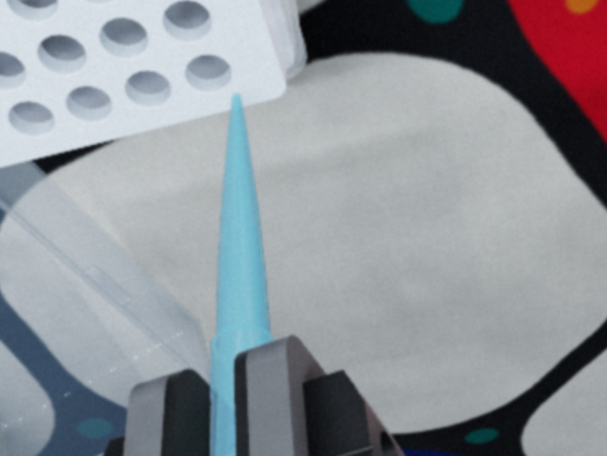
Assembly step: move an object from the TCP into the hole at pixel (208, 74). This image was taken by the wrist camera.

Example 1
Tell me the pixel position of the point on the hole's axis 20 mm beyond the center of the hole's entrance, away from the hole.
[210, 157]
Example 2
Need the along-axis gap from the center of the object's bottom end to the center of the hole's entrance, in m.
0.003 m
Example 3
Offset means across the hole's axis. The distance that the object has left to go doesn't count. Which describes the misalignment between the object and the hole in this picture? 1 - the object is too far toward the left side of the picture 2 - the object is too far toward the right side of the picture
2
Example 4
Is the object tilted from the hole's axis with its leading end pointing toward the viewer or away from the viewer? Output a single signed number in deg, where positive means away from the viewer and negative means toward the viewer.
+2
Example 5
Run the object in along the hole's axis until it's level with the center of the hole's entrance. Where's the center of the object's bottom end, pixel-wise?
[235, 83]
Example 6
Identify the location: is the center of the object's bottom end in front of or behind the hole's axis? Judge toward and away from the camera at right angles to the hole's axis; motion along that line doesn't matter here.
Behind
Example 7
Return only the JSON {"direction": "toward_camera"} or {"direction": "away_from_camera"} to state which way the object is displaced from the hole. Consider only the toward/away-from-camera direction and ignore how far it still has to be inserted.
{"direction": "away_from_camera"}
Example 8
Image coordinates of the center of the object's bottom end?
[236, 96]
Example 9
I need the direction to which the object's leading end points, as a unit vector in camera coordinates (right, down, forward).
[-0.05, -0.77, 0.64]
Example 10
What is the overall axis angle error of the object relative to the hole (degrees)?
2 degrees
